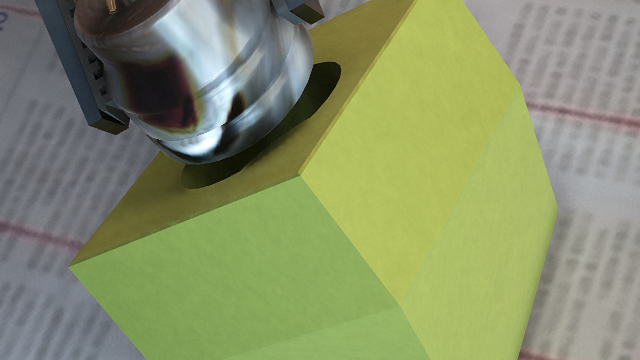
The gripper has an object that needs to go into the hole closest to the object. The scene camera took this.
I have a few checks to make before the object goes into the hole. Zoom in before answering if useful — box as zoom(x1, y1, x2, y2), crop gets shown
zoom(150, 0, 430, 280)
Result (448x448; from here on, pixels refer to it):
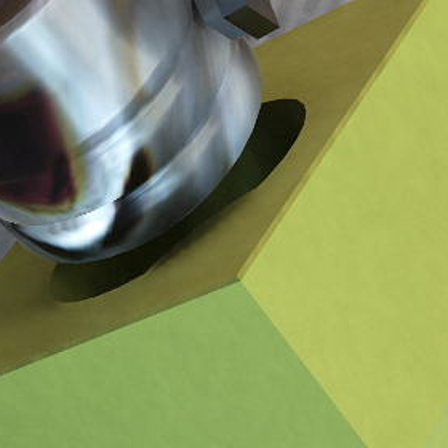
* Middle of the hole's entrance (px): (175, 198)
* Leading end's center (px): (137, 146)
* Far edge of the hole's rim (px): (151, 166)
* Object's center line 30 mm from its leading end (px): (14, 5)
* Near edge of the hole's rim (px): (203, 234)
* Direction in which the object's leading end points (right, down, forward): [0.51, 0.59, 0.62]
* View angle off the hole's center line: 74 degrees
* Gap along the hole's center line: 9.3 mm
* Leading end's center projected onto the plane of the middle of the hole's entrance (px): (175, 196)
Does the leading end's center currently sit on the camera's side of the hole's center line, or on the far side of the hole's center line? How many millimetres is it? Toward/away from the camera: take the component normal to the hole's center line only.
Far side, 0.8 mm
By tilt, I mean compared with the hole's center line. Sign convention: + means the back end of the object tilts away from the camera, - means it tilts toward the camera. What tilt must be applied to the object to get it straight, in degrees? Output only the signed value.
+20
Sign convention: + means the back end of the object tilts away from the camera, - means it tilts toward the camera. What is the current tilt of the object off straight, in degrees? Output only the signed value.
-20
